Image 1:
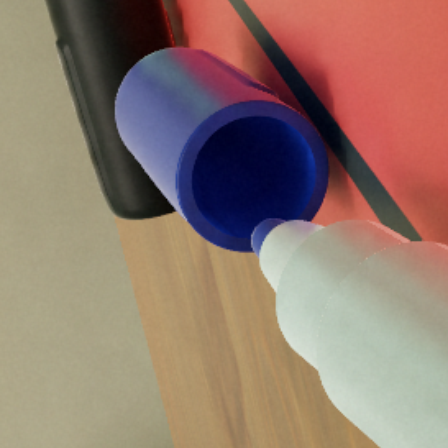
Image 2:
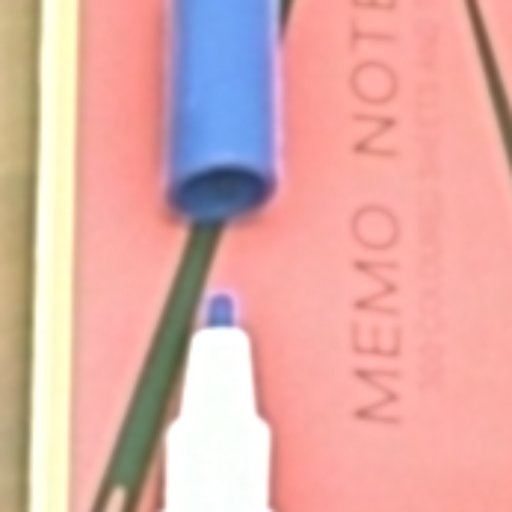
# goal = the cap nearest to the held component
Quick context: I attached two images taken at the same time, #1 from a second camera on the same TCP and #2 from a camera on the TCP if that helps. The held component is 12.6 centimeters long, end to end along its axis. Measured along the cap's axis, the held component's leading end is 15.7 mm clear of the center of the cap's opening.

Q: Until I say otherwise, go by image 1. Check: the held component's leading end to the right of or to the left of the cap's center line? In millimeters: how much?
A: left, 3.0 mm

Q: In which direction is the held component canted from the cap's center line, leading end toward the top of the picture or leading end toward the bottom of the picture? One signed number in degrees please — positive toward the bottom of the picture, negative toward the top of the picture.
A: 0.6

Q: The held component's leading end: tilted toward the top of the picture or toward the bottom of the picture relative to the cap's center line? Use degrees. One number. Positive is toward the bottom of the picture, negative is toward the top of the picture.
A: 0.6

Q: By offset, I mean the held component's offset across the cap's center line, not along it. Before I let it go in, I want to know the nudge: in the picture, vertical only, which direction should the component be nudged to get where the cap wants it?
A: Up

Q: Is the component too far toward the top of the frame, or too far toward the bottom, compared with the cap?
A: Too far toward the bottom
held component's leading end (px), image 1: [268, 236]
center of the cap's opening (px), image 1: [254, 177]
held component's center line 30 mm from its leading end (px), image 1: [414, 340]
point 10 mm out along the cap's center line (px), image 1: [283, 203]
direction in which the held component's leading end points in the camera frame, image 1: [-0.49, -0.20, 0.85]
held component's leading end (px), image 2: [221, 294]
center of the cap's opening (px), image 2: [221, 193]
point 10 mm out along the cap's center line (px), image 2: [220, 264]
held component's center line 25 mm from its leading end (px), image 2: [215, 486]
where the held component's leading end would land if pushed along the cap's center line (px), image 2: [222, 179]
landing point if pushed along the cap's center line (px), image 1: [224, 192]

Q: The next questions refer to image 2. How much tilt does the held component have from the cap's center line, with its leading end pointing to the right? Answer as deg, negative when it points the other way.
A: 1.3

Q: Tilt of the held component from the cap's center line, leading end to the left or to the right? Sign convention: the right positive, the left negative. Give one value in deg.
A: 1.3
